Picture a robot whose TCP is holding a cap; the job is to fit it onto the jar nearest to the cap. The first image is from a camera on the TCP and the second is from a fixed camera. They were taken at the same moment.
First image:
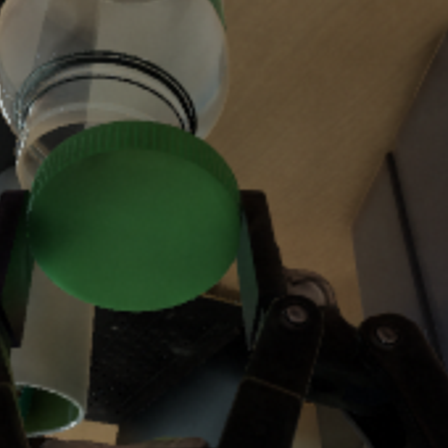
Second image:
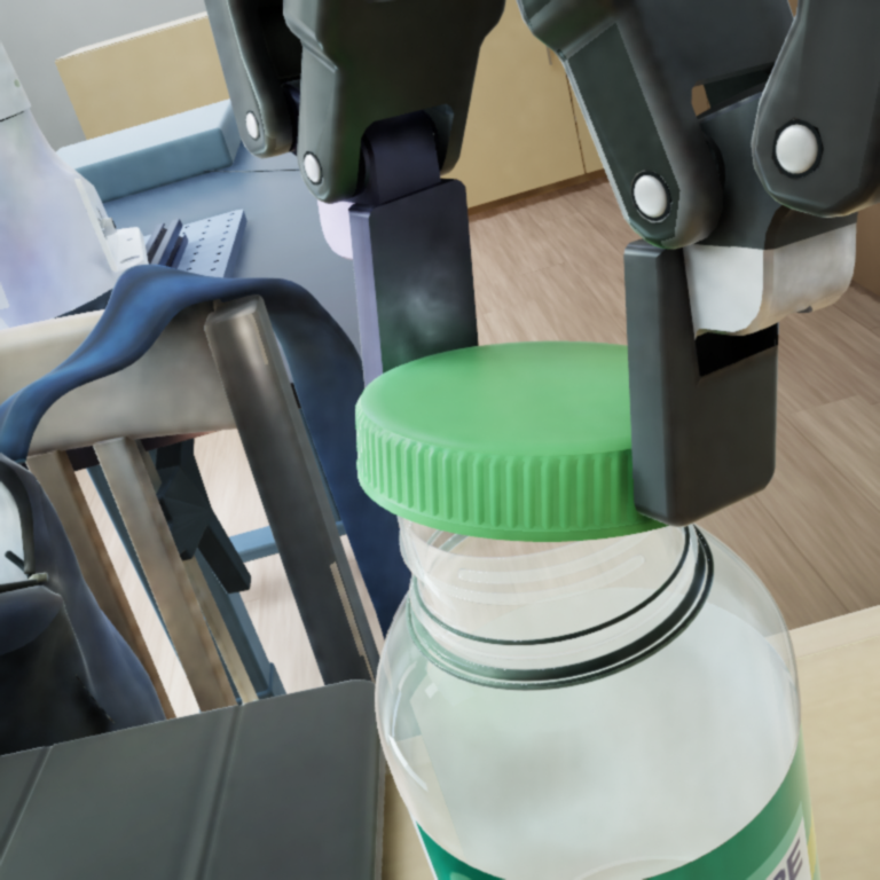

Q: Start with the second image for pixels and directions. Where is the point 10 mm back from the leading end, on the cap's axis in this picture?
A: [544, 399]
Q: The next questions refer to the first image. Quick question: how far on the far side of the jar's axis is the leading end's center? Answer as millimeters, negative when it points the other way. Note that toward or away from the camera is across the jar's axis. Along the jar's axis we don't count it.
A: 3
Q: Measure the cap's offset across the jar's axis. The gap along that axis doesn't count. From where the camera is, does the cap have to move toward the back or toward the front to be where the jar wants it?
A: front
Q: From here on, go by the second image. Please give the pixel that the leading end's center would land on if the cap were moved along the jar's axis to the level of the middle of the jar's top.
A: [555, 504]
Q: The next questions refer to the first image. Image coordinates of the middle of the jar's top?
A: [100, 178]
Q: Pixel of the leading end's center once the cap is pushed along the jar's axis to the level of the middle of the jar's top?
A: [137, 187]
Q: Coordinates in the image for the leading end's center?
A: [136, 211]
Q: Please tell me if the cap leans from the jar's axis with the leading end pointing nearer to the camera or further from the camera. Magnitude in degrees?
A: 14.2° further
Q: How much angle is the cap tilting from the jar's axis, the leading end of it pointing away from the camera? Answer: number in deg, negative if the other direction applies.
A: 14.2
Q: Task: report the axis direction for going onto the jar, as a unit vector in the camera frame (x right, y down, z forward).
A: [0.00, -0.76, 0.65]
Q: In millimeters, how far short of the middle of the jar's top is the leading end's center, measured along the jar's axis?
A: 9 mm
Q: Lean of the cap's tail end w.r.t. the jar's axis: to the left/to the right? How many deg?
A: 0.0°
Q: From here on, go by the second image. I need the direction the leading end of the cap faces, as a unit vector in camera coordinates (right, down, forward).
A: [0.04, 0.94, 0.34]
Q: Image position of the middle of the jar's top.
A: [529, 477]
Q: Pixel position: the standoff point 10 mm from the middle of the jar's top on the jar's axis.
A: [516, 426]
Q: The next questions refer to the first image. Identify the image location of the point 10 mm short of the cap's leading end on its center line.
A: [135, 234]
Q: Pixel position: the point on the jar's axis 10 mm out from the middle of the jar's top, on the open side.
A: [97, 206]
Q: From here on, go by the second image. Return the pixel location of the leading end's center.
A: [544, 459]
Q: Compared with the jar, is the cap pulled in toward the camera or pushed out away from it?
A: Pulled in
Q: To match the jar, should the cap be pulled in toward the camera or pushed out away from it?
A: Pushed out
